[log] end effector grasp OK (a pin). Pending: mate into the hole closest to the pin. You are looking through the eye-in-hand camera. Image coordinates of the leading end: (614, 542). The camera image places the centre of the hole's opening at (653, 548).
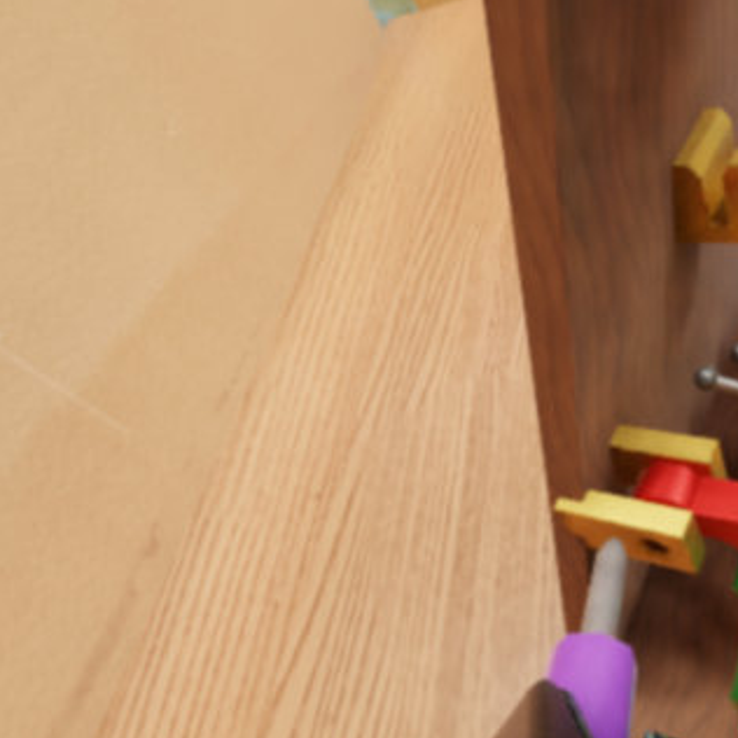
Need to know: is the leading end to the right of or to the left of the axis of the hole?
Left
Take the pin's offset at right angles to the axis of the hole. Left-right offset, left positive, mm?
7.3 mm
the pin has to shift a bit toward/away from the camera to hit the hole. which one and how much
away, 2.7 mm
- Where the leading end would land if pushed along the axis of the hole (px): (620, 530)
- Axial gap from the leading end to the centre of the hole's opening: 2.7 mm
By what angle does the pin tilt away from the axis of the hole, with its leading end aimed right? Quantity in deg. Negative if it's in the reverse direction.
-9.9
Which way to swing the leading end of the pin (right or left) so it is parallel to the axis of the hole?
Right
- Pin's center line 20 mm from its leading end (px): (599, 631)
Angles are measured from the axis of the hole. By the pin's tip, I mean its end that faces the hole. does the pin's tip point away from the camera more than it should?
yes
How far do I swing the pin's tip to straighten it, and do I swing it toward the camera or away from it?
24.2°, toward the camera
